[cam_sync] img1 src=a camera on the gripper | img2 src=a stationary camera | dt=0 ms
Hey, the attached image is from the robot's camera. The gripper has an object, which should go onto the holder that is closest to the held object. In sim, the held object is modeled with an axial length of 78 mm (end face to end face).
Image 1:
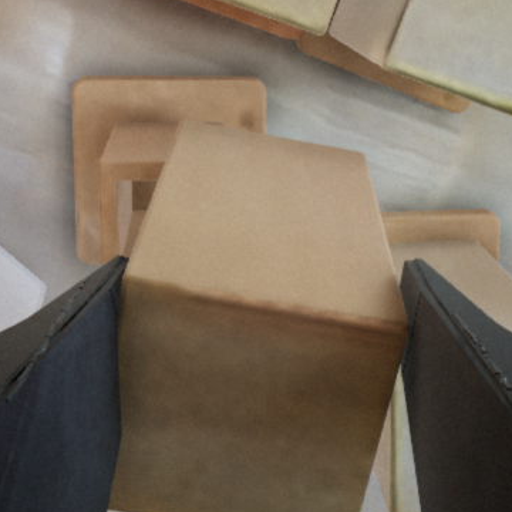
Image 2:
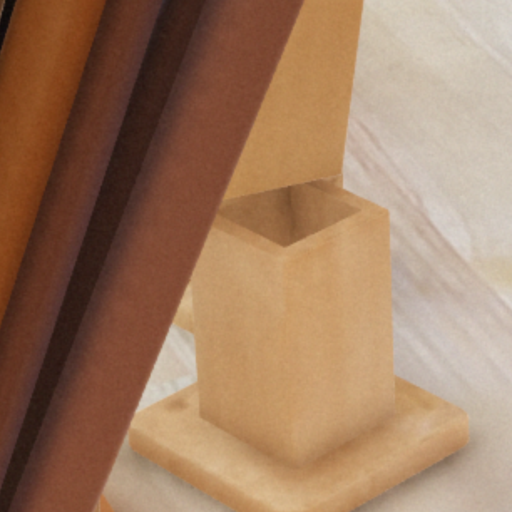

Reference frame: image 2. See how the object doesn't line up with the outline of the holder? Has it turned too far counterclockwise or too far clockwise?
clockwise
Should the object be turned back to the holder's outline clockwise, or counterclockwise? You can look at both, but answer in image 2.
counterclockwise
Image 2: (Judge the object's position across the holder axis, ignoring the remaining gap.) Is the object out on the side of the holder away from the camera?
Yes
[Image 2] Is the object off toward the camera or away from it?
away
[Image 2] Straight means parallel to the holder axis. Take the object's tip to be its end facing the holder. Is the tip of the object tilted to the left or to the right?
The tip is tilted to the left.
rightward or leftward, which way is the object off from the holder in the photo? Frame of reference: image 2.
leftward
